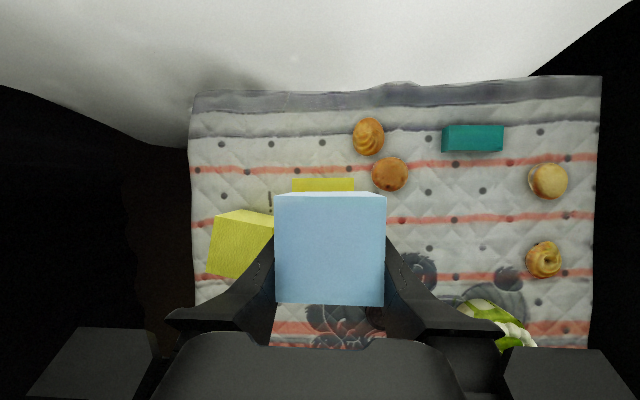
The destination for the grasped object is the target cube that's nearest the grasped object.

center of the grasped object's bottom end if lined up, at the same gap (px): [321, 212]
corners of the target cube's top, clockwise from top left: [291, 177], [354, 177], [354, 239], [291, 238]
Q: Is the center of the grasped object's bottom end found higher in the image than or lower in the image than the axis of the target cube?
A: lower
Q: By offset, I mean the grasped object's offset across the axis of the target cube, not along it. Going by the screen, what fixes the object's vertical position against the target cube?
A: Bring it higher
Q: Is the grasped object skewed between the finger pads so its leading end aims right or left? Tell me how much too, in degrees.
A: 0°
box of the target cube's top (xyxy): [291, 177, 354, 239]
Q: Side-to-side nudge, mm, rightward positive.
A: -7.3 mm
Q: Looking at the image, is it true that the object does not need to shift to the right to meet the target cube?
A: Yes
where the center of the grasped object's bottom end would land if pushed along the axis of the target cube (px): [330, 221]
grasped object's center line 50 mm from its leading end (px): [329, 246]
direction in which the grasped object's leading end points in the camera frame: [0.05, -0.08, 1.00]
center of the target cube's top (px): [322, 208]
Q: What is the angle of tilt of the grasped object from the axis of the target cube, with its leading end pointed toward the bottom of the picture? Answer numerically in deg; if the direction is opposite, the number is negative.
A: -1
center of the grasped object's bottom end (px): [329, 228]
